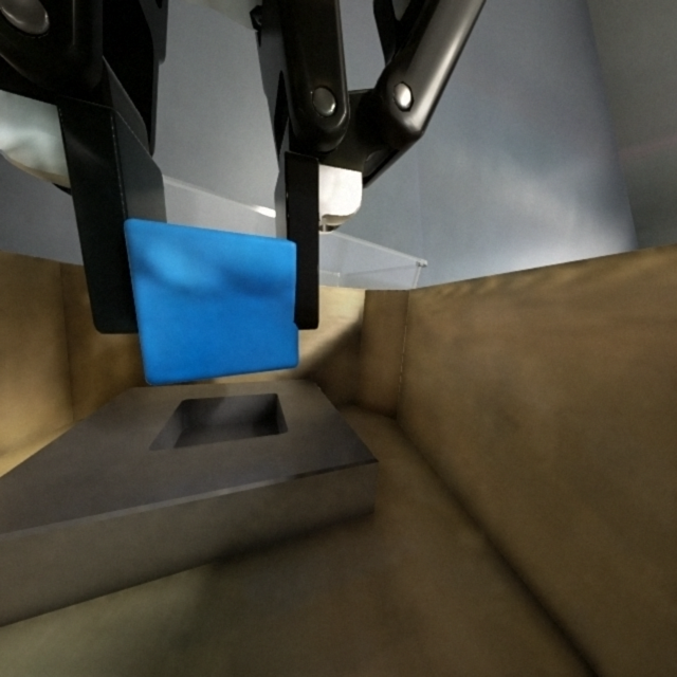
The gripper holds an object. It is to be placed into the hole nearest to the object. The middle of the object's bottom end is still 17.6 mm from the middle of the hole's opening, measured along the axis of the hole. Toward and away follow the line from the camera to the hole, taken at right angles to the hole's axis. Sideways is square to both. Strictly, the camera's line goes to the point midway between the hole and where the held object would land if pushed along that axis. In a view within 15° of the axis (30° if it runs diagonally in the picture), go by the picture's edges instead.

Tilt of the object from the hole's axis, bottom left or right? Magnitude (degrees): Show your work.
Bottom at (231, 360)
20 mm back along its center line: (226, 282)
If it were straight, that would be at (231, 283)
The difference has a component of 5.8 px left
At about 4.45 px/mm, that's 5.8 / 4.45 = 1.3 mm
Its top leans asin(1.3 / 20) = 4° that way, so its bottom points right
=> Right, 4°
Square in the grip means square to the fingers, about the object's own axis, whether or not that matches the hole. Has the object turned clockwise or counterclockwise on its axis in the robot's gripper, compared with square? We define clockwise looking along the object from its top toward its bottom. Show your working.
Across its bottom, its midline runs from (162, 366) to (286, 355)
Square in the fingers, that would run from (164, 364) to (287, 356)
So it's rolled about 6° counterclockwise
=> Counterclockwise
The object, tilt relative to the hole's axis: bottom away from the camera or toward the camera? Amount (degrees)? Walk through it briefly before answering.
If it were straight, the object would be seen about 77° from end-on
It's seen about 75° from end-on
Its top leans 77 - 75 = 2° toward the camera, so its bottom points away from the camera
=> Away, 2°
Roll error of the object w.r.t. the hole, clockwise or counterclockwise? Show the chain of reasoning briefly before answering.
Across its bottom, its midline runs from (162, 366) to (286, 355)
Matched to the hole, that would run from (164, 365) to (287, 356)
So it's rolled about 6° counterclockwise
=> Counterclockwise
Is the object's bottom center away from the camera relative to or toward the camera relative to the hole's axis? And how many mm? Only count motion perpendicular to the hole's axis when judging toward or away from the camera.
Toward, 5.3 mm
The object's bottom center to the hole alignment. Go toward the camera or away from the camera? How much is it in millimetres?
Away, 5.3 mm
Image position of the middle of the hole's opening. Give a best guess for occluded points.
(229, 414)
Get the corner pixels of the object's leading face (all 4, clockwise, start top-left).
(173, 352), (276, 345), (300, 369), (144, 388)
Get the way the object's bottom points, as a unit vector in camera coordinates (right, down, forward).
[-0.03, 0.98, 0.19]
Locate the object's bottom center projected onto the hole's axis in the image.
(230, 356)
